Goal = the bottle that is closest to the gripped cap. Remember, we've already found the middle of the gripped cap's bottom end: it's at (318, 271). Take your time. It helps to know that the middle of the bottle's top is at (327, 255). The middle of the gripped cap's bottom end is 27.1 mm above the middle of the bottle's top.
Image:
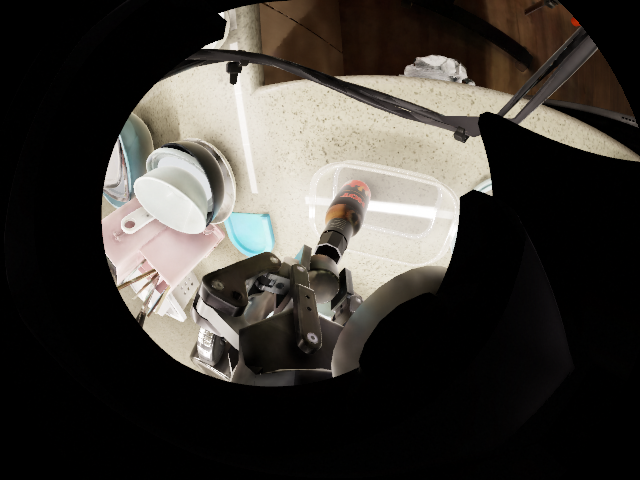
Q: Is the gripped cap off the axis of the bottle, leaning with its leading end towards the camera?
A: no
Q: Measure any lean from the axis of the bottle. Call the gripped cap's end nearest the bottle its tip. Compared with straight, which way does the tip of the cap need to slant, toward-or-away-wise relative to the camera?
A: Toward the camera
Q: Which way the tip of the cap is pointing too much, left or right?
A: It points too much to the left.
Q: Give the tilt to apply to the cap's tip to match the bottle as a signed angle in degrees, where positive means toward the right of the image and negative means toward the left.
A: +12.5°
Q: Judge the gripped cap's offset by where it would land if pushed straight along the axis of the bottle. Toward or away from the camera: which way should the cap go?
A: Away from the camera
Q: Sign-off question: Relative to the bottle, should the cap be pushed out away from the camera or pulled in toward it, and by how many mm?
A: Out away from the camera, 2.3 mm
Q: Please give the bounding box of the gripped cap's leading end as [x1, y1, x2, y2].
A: [299, 254, 337, 288]
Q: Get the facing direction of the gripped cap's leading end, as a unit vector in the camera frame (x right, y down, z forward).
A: [0.00, -0.38, 0.93]
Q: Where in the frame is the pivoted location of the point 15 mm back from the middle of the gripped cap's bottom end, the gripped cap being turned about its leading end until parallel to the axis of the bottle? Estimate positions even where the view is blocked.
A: (312, 283)
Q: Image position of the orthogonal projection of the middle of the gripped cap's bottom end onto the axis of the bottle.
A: (318, 273)
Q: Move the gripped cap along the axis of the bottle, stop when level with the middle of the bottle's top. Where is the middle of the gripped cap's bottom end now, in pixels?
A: (327, 253)
